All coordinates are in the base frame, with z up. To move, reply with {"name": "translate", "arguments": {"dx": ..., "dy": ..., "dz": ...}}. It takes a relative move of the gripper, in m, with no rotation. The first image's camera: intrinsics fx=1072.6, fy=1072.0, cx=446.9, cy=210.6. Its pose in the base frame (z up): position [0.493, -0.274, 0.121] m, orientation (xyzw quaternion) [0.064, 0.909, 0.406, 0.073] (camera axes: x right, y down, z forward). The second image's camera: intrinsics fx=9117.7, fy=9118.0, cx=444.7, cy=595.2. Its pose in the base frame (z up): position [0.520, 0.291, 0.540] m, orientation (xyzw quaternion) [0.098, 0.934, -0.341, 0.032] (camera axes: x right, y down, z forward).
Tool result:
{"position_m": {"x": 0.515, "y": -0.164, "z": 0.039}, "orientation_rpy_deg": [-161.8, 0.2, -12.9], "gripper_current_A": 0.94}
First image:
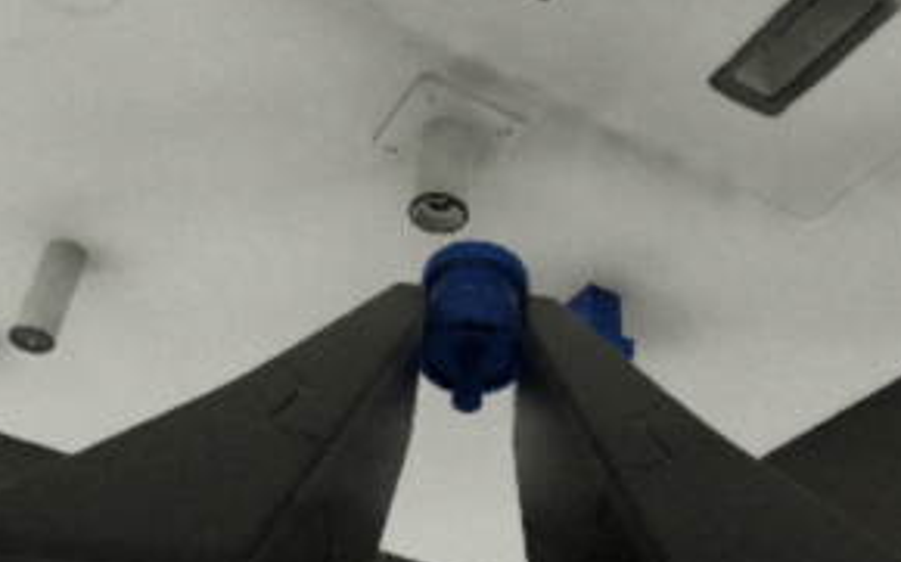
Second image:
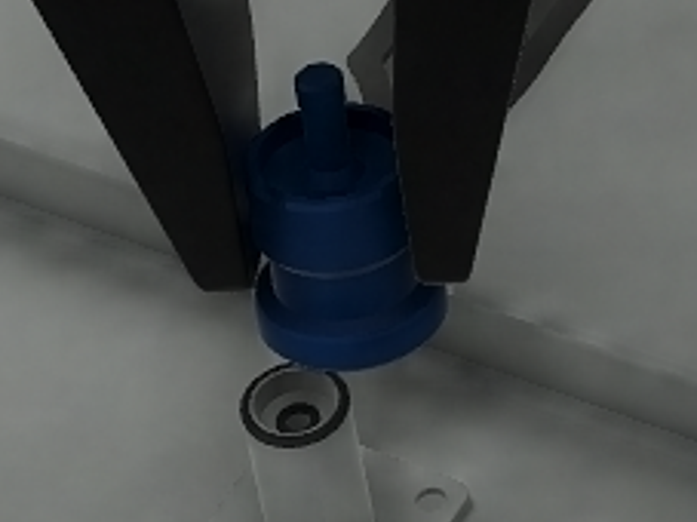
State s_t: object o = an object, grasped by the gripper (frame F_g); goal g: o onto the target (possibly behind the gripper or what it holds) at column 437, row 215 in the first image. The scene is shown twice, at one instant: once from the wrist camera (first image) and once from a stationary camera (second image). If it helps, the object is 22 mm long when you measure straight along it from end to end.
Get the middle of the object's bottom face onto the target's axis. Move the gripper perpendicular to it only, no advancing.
{"name": "translate", "arguments": {"dx": 0.006, "dy": -0.002, "dz": 0.000}}
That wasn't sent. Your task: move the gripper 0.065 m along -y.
{"name": "translate", "arguments": {"dx": 0.000, "dy": -0.065, "dz": 0.000}}
